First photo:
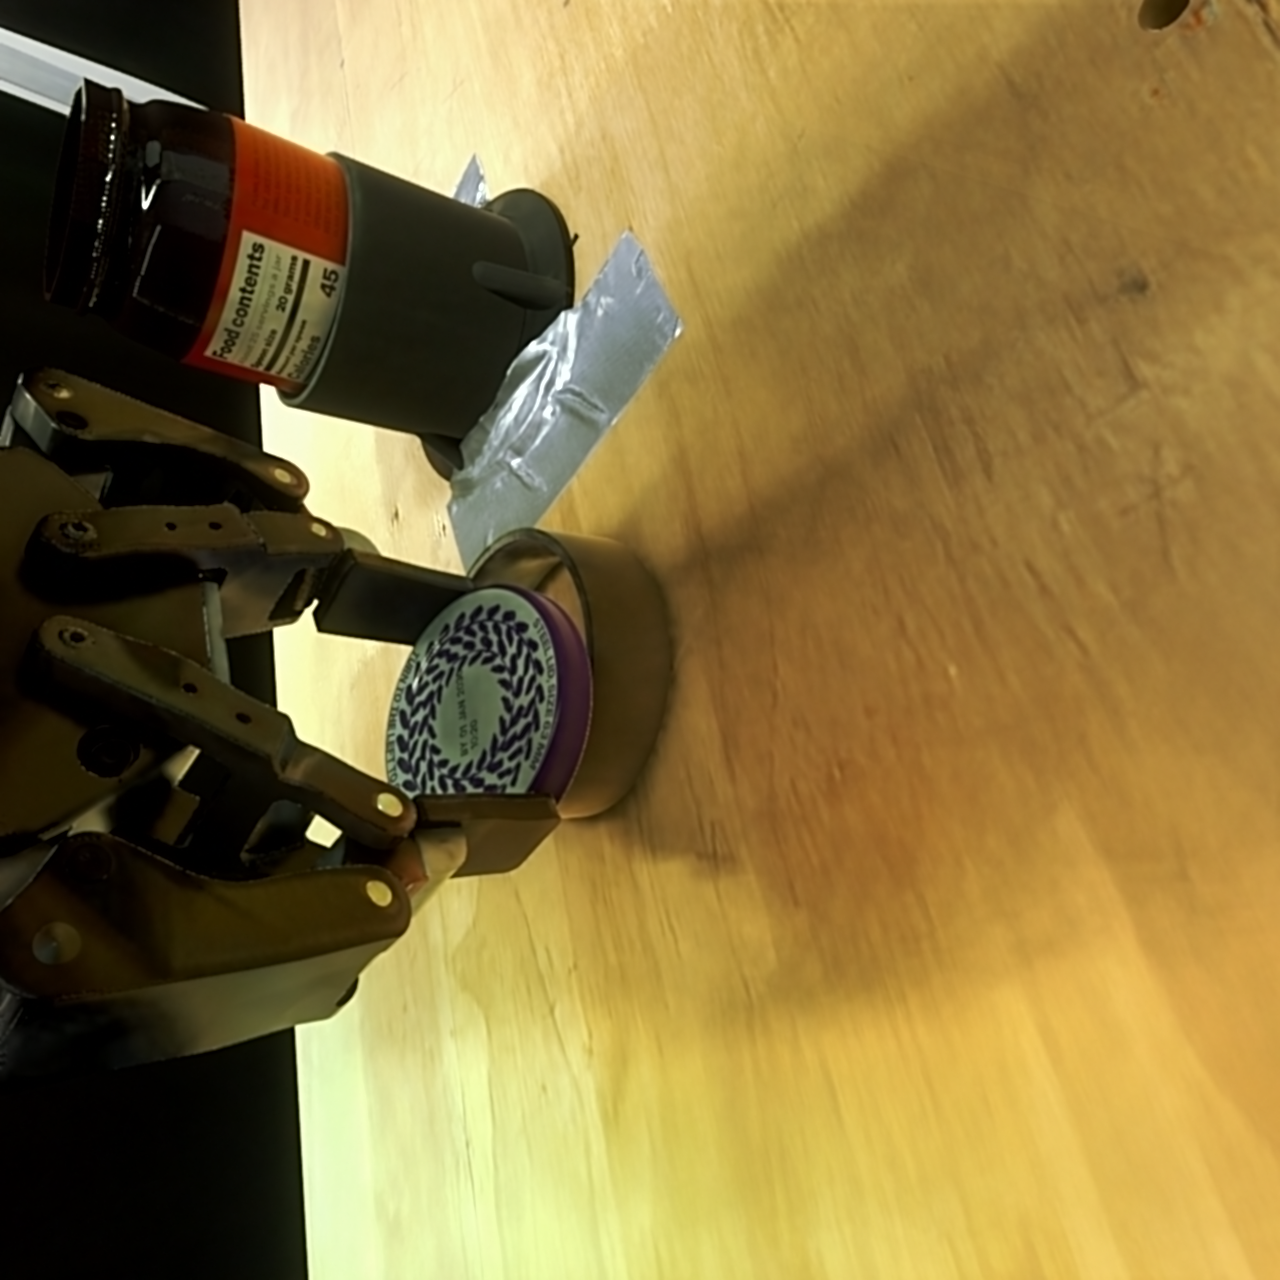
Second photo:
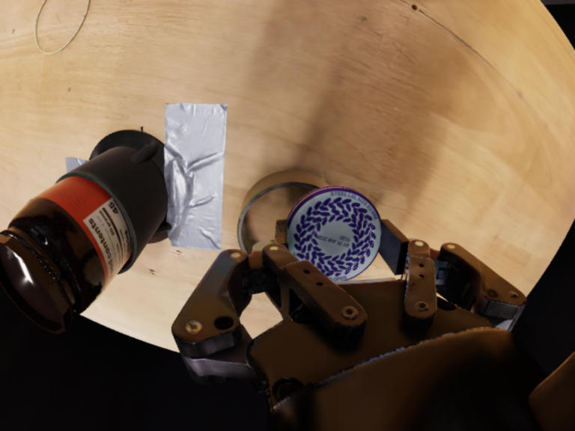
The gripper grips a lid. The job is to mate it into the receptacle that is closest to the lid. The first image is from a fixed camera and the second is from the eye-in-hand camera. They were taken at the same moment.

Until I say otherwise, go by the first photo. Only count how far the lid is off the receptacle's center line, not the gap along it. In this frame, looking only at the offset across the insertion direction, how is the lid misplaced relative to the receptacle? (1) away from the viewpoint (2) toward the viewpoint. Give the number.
2

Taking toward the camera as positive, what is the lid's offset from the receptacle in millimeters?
26 mm

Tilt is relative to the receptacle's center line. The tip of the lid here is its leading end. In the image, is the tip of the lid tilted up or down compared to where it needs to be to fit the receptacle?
down

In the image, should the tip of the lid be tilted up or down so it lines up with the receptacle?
up

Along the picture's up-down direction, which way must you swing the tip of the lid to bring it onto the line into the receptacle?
Upward

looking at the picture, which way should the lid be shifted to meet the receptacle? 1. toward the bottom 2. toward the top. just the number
2

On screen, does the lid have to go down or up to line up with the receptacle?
Up

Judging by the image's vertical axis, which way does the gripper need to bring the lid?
Up

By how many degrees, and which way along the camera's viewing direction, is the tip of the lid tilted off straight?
9° away from the camera
